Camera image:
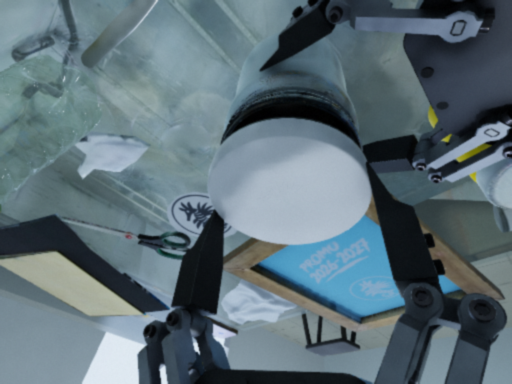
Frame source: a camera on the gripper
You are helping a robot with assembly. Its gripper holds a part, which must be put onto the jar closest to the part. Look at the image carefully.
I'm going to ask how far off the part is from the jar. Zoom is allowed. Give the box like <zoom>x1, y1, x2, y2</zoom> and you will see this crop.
<zoom>140, 0, 440, 300</zoom>
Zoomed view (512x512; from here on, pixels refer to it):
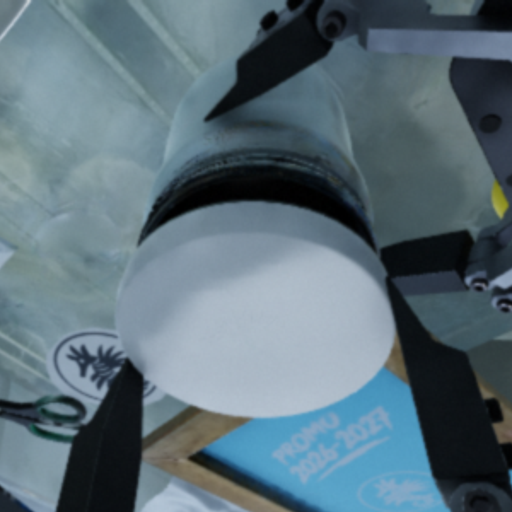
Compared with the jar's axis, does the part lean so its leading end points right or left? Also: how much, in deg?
2° right
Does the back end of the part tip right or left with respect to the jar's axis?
Left
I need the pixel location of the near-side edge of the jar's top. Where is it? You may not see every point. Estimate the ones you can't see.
(256, 171)
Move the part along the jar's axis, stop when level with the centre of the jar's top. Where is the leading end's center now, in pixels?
(251, 285)
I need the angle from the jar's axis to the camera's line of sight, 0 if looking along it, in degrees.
38
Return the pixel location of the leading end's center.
(251, 316)
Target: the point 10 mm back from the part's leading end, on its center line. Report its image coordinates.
(249, 338)
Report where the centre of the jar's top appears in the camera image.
(253, 286)
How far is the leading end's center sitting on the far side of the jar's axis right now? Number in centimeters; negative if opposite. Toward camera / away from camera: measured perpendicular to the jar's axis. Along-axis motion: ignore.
0.0
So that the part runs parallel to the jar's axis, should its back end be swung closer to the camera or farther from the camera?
Closer
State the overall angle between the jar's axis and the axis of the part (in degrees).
4
